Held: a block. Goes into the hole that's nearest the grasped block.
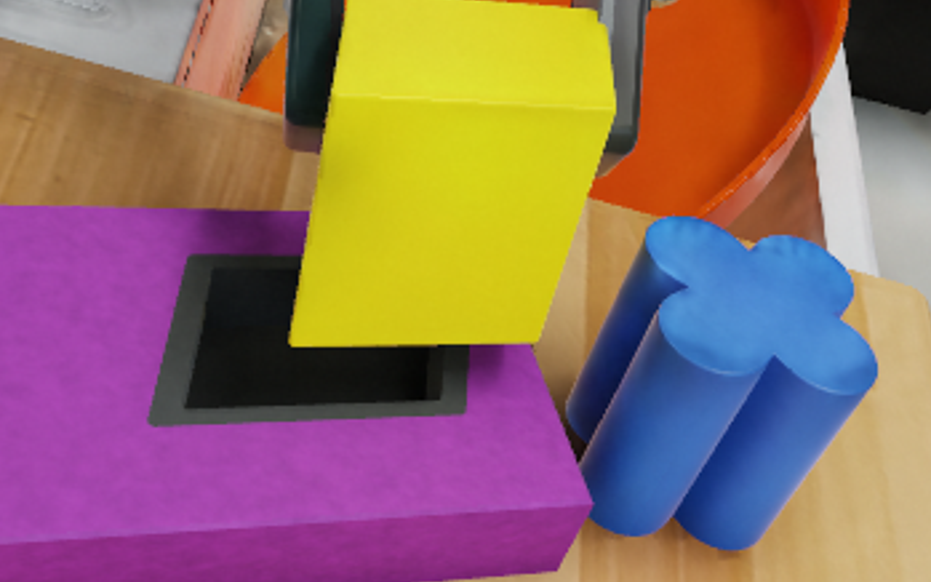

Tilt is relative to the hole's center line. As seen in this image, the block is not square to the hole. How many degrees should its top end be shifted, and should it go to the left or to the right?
2.8 degrees, to the right
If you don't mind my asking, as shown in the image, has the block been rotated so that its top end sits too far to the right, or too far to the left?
Its top end sits 2.8° too far to the left.
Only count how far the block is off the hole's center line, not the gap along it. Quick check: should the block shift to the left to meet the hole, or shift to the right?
It should shift to the left.
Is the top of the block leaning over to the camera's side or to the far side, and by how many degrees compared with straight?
To the far side, 6.1 degrees.
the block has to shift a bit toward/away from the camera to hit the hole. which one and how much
toward, 7.0 mm
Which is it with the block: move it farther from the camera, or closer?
Move it closer to the camera, 7.0 mm.
